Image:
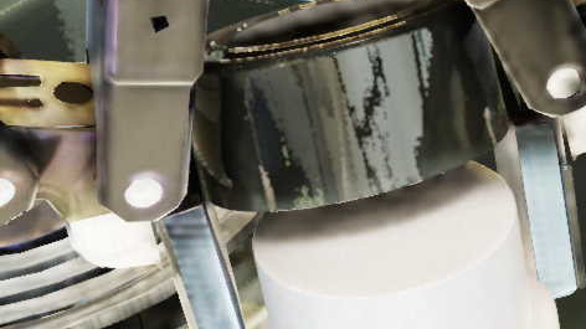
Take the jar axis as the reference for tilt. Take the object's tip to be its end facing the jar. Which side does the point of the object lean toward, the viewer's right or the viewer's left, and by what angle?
The viewer's right, 2°
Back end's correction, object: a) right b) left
a
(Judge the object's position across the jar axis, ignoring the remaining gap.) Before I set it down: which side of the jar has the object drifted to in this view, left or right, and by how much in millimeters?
Left, 1.8 millimeters
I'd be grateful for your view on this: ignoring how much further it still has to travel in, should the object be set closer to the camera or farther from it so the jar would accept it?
closer
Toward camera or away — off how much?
4.3 mm away from the camera.
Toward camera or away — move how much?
4.3 mm toward the camera.
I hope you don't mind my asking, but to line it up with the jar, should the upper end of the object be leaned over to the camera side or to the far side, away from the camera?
Camera side
